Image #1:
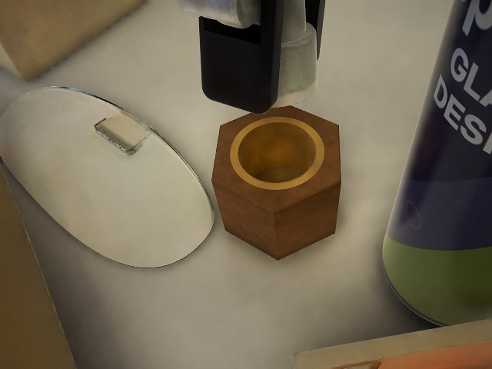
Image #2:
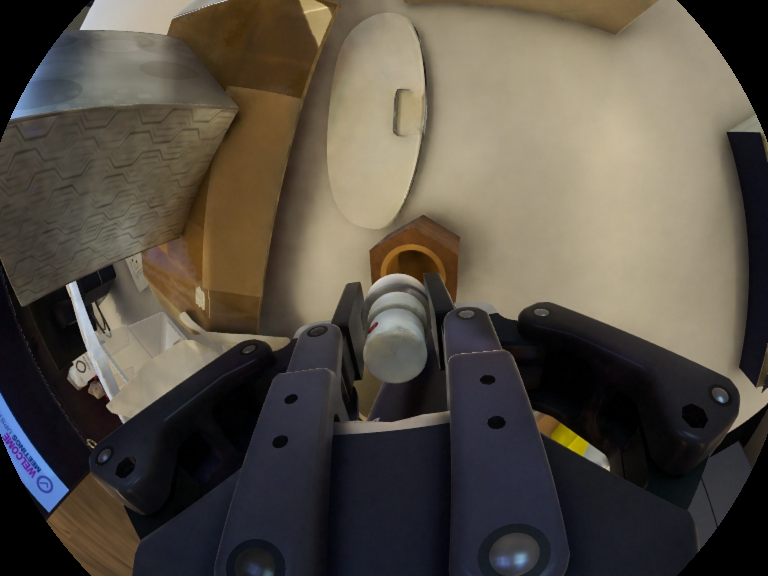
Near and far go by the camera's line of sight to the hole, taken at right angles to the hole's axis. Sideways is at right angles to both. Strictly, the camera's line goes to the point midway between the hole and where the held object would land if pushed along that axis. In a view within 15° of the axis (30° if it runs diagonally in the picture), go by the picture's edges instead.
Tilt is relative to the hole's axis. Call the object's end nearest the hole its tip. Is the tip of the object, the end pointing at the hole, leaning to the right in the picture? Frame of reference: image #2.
No

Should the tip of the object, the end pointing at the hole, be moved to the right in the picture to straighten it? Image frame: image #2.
Yes

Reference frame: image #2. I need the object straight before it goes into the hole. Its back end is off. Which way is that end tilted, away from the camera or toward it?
Toward the camera.

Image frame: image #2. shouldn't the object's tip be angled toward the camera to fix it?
yes

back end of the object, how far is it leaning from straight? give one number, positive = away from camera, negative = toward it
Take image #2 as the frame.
-14°
